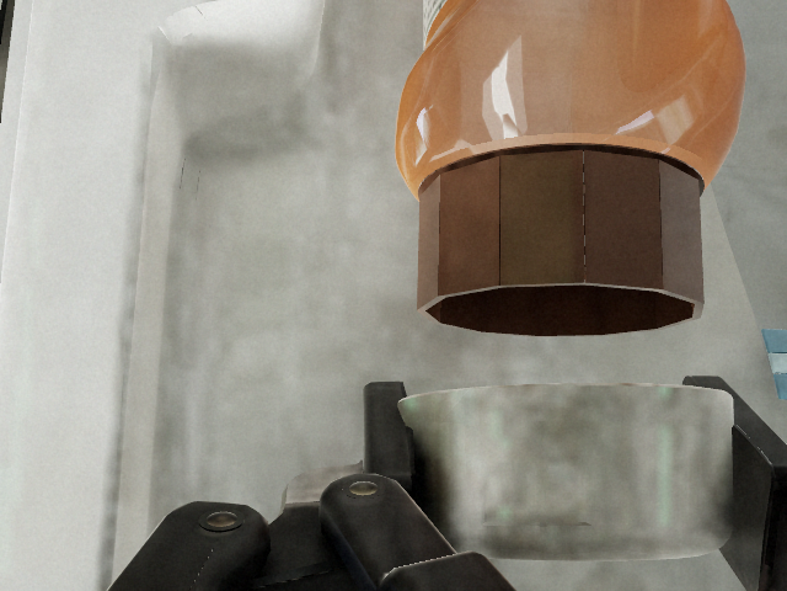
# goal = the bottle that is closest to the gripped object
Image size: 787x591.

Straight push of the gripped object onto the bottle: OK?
Yes. It's lined up and straight, so push it straight on.
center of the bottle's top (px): (557, 315)
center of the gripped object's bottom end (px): (559, 400)
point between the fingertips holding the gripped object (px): (537, 417)
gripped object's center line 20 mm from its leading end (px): (564, 524)
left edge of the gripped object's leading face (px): (398, 403)
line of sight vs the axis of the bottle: 80°
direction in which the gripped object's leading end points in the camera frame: [0.00, -0.98, 0.20]
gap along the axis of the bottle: 14 mm
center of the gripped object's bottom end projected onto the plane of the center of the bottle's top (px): (558, 315)
